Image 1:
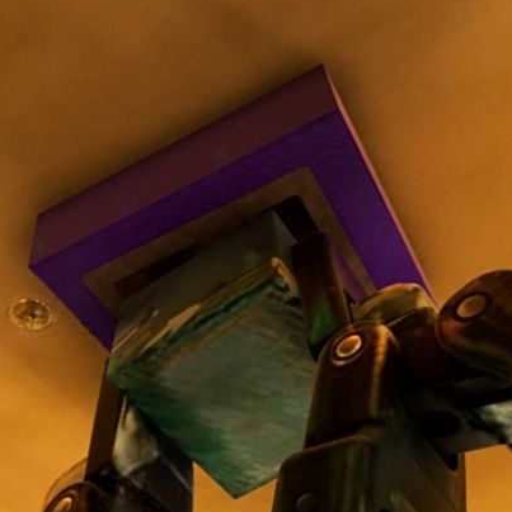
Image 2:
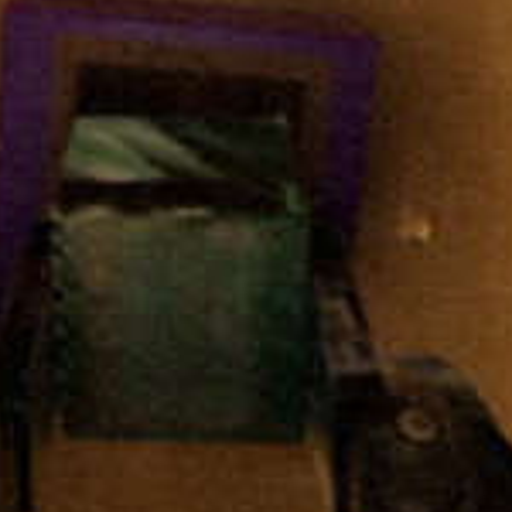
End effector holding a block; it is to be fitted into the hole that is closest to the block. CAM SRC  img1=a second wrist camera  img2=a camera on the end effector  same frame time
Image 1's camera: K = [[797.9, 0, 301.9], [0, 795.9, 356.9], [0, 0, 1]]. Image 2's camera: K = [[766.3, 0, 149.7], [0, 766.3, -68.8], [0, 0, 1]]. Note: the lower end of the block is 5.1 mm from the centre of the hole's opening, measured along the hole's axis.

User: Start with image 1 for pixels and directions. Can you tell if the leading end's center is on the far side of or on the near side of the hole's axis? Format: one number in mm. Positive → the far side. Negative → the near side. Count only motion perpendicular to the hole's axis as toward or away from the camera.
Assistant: -2

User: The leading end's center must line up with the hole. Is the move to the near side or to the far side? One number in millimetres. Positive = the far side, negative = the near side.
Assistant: +2

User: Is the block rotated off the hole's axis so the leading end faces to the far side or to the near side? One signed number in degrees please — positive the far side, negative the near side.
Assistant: +7

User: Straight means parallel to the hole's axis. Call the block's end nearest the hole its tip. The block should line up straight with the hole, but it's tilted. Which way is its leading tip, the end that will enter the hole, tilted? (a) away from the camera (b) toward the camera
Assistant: a

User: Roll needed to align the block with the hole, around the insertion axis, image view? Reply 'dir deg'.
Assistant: cw 6

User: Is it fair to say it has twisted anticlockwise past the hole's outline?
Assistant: Yes

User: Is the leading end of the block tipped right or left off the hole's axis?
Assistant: right

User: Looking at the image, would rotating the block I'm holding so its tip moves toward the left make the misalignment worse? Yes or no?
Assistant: No
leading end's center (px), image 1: (250, 321)
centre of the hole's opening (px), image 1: (254, 313)
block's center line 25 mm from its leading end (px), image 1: (254, 393)
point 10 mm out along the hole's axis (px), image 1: (258, 343)
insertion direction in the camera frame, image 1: [-0.13, -0.68, 0.72]
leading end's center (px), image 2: (183, 215)
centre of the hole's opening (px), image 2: (183, 189)
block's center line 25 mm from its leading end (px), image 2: (183, 313)
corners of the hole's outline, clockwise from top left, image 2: (77, 60), (310, 80), (285, 314), (59, 294)
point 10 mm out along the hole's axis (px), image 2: (184, 214)
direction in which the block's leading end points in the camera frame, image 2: [0.05, -0.23, 0.97]
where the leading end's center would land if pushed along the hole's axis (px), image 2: (183, 202)
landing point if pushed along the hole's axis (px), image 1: (248, 306)

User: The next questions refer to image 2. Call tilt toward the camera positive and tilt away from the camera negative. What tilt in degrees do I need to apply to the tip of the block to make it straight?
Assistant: -7°

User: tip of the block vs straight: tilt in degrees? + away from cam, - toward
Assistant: -7°
